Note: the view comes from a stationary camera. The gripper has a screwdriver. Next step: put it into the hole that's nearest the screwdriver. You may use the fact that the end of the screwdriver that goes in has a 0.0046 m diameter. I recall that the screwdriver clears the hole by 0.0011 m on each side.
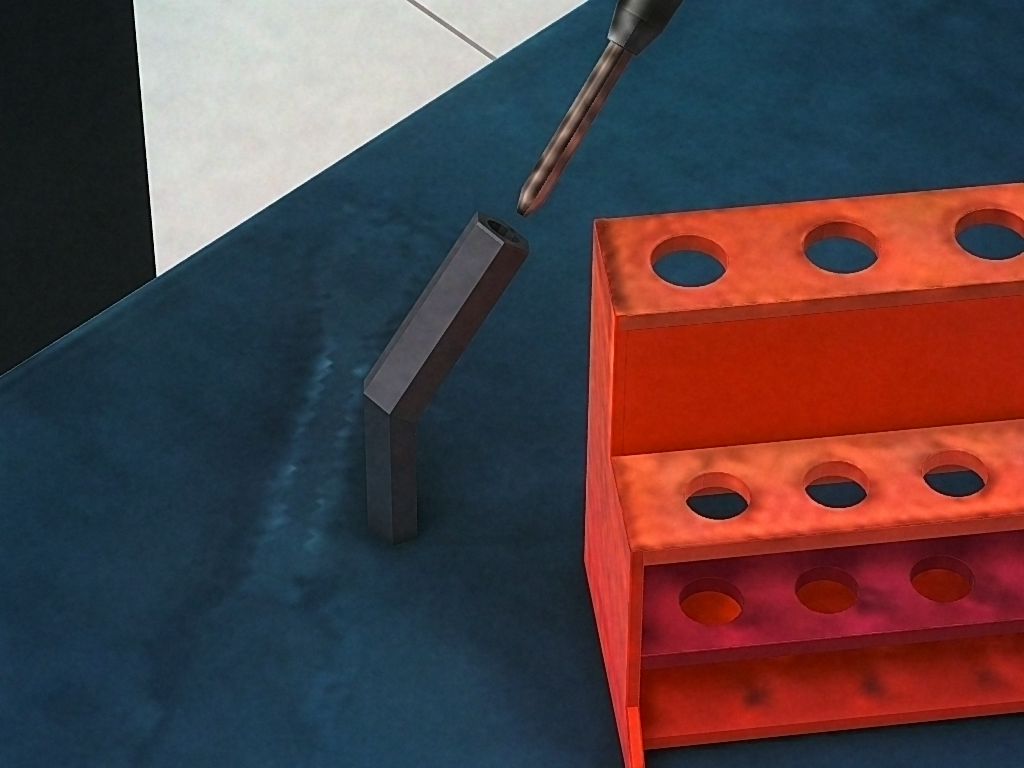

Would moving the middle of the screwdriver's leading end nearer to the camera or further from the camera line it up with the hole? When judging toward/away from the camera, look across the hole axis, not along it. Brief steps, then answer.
Leading end at (521, 214), hole at (503, 231)
Gap along the axis ≈ 5.1 mm
Pushed straight in, it lands at (505, 238)
Its miss has a component of 4.4 px nearer to the camera
Scale that way ≈ 1.42 px/mm
Offset = 4.4 / 1.42 = 3.1 mm
Answer: further

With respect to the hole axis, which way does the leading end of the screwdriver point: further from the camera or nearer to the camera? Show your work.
If it were straight, the screwdriver would be seen about 76° from end-on
It's seen about 87° from end-on
Its back end leans 87 - 76 = 11° further from the camera, so its leading end points nearer to the camera
Answer: nearer
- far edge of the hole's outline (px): (506, 227)
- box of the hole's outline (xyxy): [487, 220, 519, 242]
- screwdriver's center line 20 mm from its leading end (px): (580, 116)
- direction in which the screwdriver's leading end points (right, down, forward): [-0.51, 0.85, 0.10]
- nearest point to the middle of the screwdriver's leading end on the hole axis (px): (519, 208)
